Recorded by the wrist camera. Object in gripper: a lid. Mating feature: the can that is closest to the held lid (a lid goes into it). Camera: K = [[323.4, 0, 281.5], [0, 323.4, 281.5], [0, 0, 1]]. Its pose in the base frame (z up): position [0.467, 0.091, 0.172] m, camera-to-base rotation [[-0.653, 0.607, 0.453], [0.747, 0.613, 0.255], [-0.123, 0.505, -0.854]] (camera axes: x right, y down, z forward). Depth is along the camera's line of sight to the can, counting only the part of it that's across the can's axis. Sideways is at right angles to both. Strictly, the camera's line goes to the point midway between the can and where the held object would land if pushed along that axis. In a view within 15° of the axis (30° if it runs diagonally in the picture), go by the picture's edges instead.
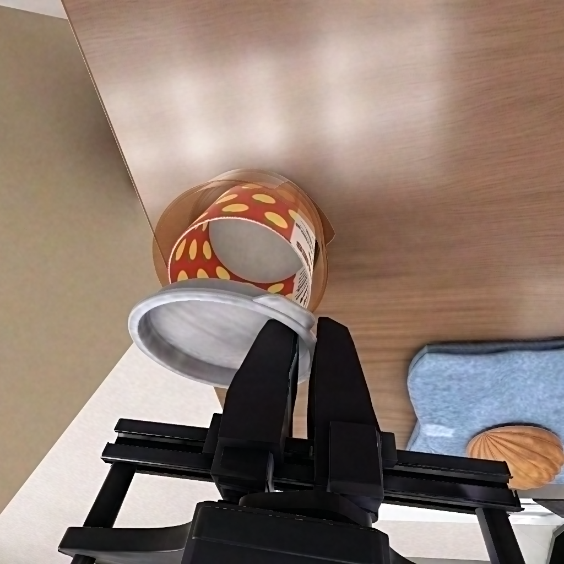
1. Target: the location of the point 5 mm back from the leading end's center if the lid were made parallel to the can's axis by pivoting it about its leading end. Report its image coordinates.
(227, 339)
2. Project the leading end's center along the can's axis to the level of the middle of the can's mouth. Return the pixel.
(245, 294)
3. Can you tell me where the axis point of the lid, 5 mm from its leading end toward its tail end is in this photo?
(227, 342)
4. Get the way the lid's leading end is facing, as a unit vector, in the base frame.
[-0.24, -0.22, -0.95]
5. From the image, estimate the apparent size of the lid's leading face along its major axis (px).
165
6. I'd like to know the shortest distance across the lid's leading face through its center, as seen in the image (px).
85
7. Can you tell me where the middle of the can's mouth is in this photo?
(238, 286)
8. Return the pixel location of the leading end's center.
(230, 330)
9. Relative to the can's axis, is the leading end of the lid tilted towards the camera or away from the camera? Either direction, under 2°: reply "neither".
towards
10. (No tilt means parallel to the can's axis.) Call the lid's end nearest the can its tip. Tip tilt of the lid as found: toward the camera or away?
As found, the tip is tilted 17° toward the camera.
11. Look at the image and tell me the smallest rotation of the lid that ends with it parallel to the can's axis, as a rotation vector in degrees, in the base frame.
[13, -14, 0]
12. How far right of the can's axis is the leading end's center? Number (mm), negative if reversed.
4.4
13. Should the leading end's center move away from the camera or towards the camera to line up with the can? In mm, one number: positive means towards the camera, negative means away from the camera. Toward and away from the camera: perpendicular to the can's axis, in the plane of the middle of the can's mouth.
2.5
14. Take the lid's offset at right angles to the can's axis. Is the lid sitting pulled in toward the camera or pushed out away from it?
Pushed out away from the camera, 2.5 mm.
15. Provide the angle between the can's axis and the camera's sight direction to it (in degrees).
35
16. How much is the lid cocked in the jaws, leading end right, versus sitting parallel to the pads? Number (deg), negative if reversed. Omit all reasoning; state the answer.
0
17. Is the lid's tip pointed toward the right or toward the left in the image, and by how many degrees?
Toward the left, 8°
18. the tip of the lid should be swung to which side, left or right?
right
